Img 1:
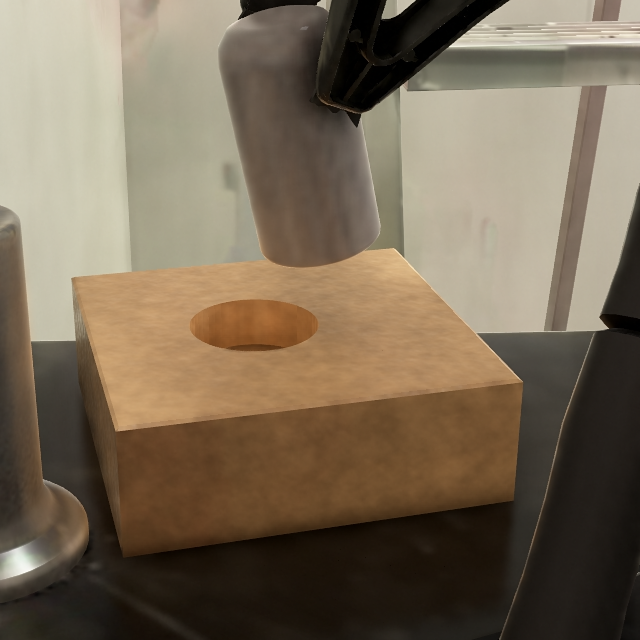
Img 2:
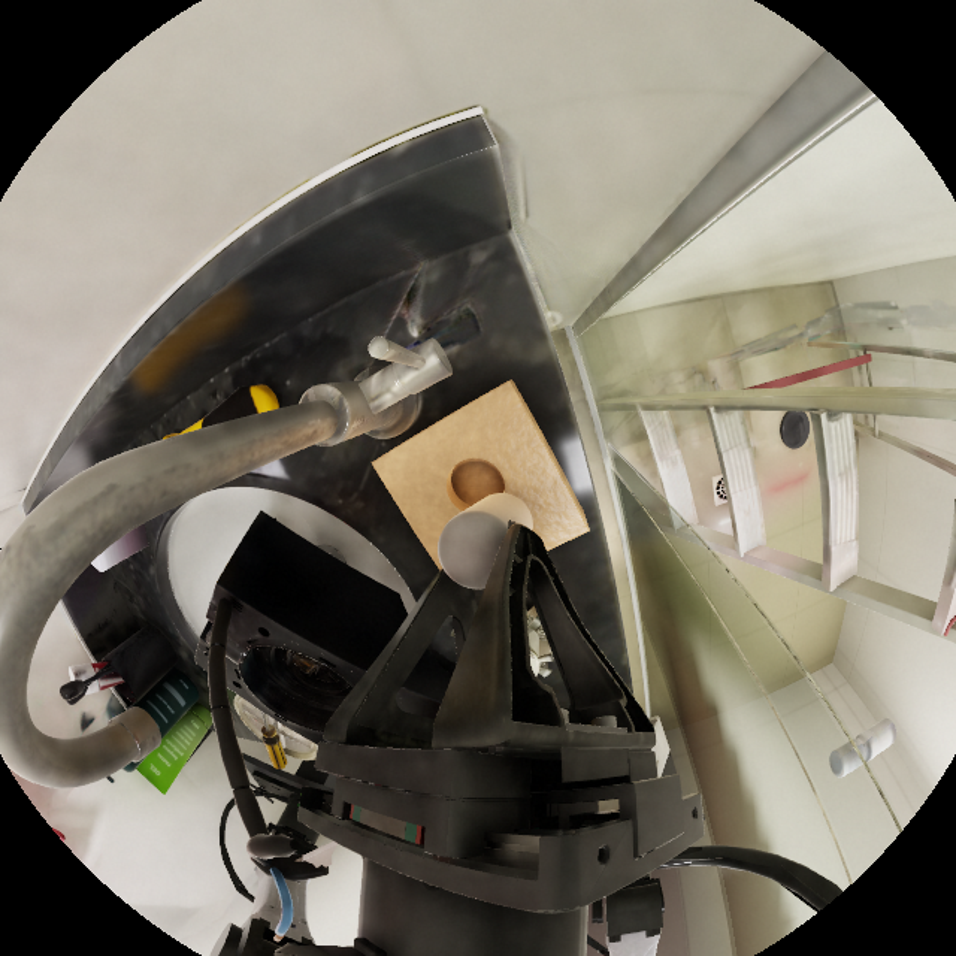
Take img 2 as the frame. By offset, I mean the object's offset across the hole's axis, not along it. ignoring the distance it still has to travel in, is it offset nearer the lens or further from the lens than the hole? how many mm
further from the lens, 7.0 mm
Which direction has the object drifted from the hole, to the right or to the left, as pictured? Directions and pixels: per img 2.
It has drifted to the right.
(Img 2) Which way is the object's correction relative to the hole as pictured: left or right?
Left
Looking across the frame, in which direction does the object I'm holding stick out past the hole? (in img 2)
To the right.
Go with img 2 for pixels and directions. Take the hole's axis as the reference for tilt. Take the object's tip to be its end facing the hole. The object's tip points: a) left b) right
b
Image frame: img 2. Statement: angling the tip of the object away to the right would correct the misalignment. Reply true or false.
false
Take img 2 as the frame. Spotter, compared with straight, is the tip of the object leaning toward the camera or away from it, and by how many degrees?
Away from the camera, 7°
